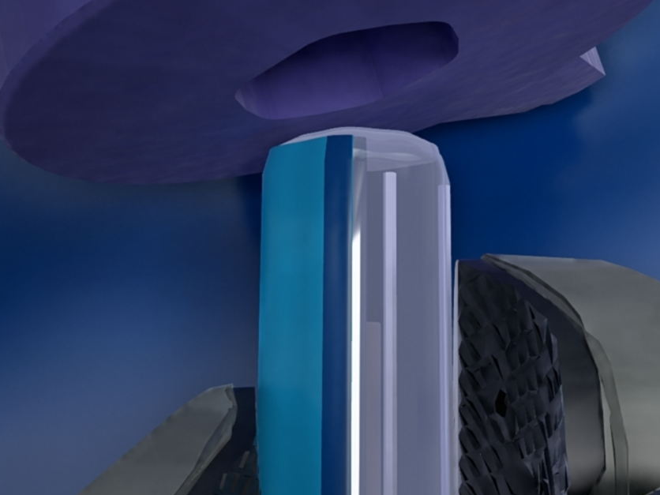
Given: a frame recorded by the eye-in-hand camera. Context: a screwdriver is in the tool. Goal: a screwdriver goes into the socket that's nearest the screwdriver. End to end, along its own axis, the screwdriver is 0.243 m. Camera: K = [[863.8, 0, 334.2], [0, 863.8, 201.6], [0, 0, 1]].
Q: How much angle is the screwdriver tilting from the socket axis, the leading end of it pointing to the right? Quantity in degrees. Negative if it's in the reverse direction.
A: 16
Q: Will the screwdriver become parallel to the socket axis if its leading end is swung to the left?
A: Yes
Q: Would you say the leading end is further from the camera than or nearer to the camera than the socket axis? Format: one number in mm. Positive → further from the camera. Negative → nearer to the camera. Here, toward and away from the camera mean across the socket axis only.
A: 15
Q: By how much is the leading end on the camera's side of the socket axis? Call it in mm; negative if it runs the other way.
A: -15
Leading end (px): (358, 139)
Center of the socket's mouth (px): (350, 74)
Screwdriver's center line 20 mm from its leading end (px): (357, 304)
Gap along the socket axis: 3 mm
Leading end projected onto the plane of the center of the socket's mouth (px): (350, 114)
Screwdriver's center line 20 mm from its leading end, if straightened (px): (404, 298)
